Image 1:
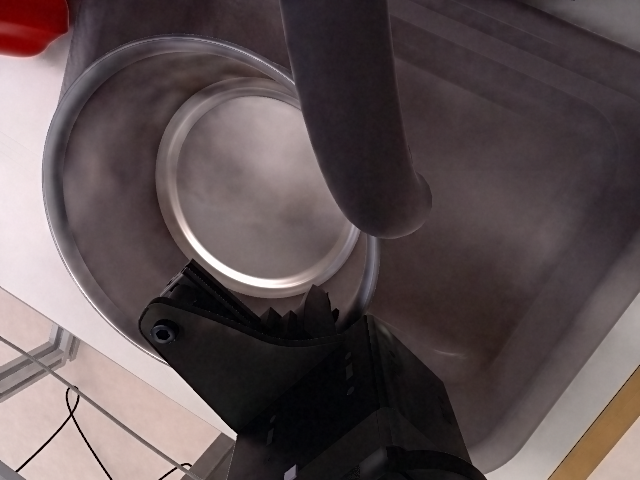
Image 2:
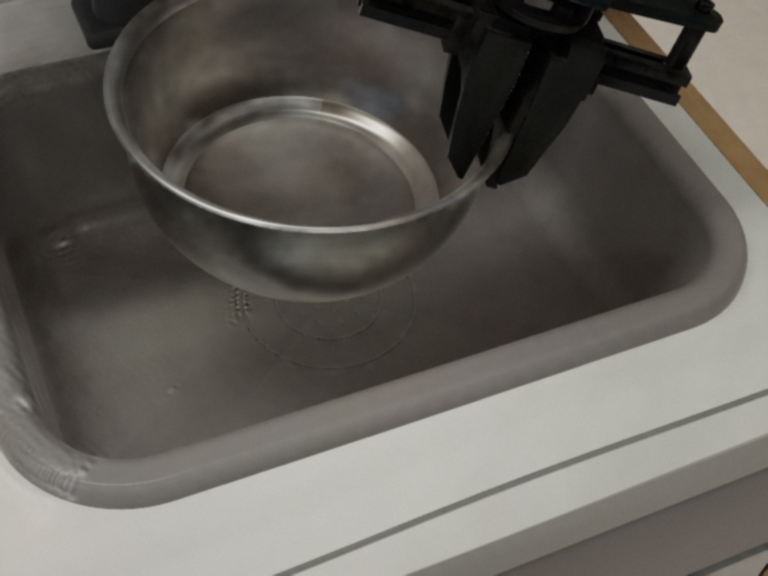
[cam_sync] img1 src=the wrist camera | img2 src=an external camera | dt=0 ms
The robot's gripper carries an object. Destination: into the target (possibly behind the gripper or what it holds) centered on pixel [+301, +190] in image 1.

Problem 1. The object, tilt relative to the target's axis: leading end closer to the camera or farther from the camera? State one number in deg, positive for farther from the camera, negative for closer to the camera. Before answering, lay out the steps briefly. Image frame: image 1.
If it were straight, the object would be seen about 28° from end-on
It's seen about 27° from end-on
Its tail end leans 28 - 27 = 1° closer to the camera, so its leading end points farther from the camera
Answer: 1

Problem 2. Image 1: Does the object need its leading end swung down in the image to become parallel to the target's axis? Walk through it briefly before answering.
Leading end at [259, 191]
50 mm back along its center line: [196, 227]
If it were straight, that would be at [190, 217]
The difference has a component of 10.8 px down in the image
At about 3.19 px/mm, that's 10.8 / 3.19 = 3.4 mm
Its tail end leans asin(3.4 / 50) = 4° that way, so its leading end points up in the image
Answer: yes

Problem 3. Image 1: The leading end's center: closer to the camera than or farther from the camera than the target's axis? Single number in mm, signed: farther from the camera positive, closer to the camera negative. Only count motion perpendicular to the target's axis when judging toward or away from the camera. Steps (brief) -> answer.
Image 1: leading end at [259, 191], target at [301, 190]
Image 2: leading end at [301, 200], target at [335, 180]
Let g be the gap along the axis, d the offset away from image 1's camera, and s the offset downward in image 1
s ≈ -5.8 mm
In image 1 it looks 15.7 mm out along the axis: 0.4 g + 0.92 d + 0.03 s = 15.7
In image 2 it looks -7.0 mm out along the axis: 0.7 g - 0.68 d - 0.22 s = -7.0
Solving: g = 3.5 mm, d = 15.7 mm
Answer: 15.7

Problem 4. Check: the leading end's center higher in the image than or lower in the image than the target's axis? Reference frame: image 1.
higher
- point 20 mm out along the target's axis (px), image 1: [281, 199]
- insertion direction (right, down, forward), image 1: [0.33, -0.25, 0.91]
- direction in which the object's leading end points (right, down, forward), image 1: [0.30, -0.30, 0.90]
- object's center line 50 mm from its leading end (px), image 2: [316, 82]
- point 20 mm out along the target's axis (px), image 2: [337, 136]
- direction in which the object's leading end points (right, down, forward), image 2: [-0.14, 0.62, 0.77]
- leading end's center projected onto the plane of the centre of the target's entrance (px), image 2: [301, 208]
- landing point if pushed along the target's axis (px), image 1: [263, 190]
